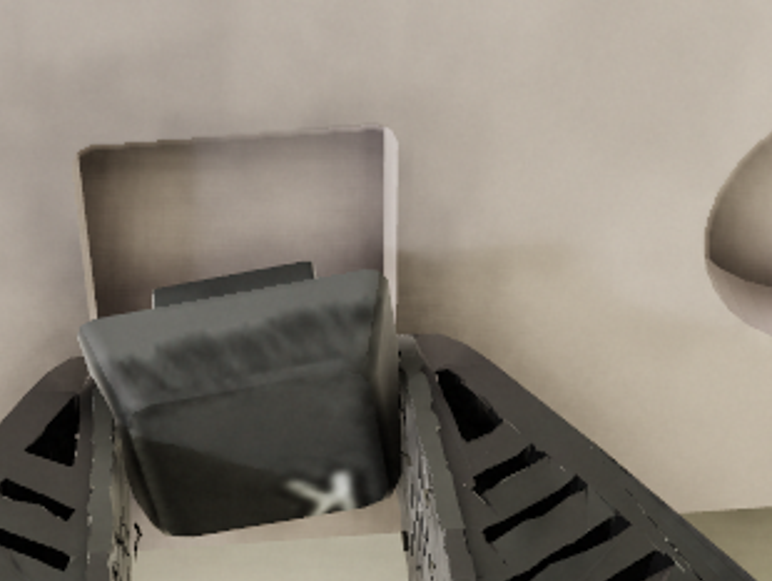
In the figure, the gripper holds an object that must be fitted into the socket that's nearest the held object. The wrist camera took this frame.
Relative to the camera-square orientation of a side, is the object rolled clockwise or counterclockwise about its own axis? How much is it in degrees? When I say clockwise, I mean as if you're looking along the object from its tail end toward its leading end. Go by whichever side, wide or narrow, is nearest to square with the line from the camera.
counterclockwise, 5 deg

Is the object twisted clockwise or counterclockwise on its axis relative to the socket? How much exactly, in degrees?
counterclockwise, 8 deg

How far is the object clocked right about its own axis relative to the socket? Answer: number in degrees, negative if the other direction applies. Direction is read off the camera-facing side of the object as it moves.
-8

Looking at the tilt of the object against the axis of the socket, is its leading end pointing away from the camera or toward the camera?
toward

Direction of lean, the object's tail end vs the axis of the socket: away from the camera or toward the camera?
away

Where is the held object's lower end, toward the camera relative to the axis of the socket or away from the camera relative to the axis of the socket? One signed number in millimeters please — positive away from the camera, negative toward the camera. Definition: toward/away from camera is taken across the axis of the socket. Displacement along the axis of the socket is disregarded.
+2.0

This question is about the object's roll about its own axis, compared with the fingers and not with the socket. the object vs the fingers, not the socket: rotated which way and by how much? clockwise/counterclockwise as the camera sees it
counterclockwise, 8°

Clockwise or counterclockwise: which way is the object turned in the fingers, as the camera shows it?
counterclockwise
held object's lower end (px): (244, 329)
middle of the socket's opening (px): (240, 267)
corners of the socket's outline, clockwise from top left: (69, 147), (397, 123), (395, 375), (99, 396)
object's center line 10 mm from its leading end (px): (261, 455)
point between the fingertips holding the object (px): (255, 370)
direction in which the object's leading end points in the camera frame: [-0.07, -0.70, 0.71]
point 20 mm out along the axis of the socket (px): (263, 487)
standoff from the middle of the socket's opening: 3.7 mm
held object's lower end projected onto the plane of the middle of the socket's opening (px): (241, 292)
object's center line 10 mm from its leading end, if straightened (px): (255, 437)
